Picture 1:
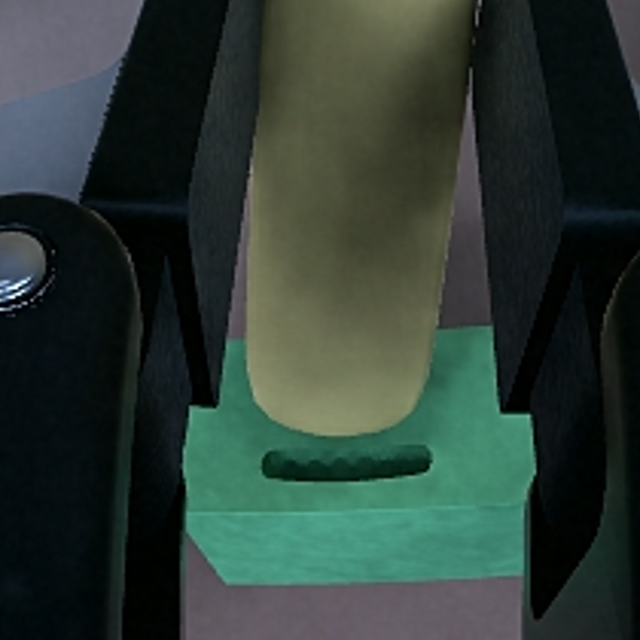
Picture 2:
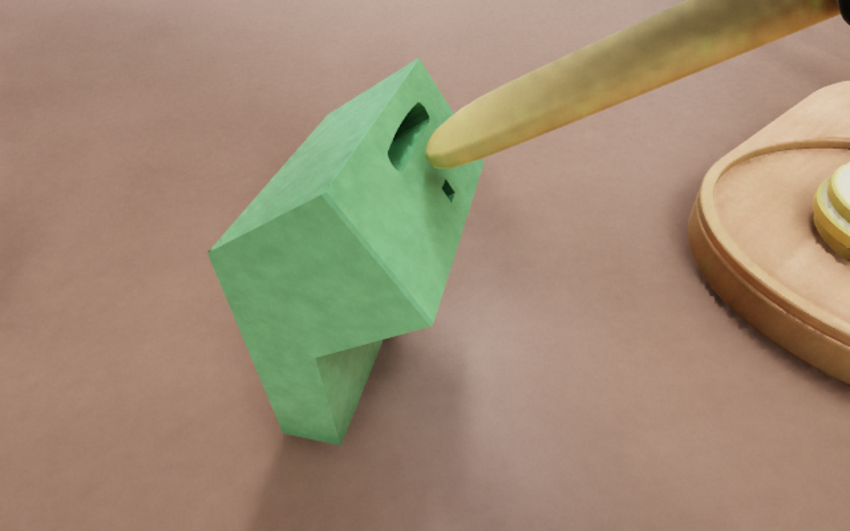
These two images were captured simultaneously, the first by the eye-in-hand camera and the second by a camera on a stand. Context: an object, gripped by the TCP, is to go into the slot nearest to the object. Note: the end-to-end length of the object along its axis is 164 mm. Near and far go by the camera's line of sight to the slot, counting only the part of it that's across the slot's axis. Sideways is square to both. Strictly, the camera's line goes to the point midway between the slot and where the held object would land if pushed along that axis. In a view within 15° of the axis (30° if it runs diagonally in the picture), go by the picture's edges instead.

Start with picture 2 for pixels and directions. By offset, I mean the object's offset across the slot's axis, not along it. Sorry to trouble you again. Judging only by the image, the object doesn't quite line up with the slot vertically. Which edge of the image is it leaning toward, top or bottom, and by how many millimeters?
Bottom, 4 mm
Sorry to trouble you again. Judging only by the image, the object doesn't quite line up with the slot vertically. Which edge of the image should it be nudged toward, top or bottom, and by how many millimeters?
Top, 4 mm
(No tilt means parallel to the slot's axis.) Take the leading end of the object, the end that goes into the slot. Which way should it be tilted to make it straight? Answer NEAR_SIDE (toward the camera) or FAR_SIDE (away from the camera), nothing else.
NEAR_SIDE
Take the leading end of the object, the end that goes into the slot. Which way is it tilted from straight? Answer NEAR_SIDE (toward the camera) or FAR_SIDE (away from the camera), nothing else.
FAR_SIDE
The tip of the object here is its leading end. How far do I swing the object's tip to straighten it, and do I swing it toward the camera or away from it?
11°, toward the camera
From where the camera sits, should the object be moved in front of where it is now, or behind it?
in front
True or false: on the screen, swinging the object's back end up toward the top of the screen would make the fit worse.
False
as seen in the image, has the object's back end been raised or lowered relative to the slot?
it's been lowered.
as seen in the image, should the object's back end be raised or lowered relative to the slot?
it should be raised.
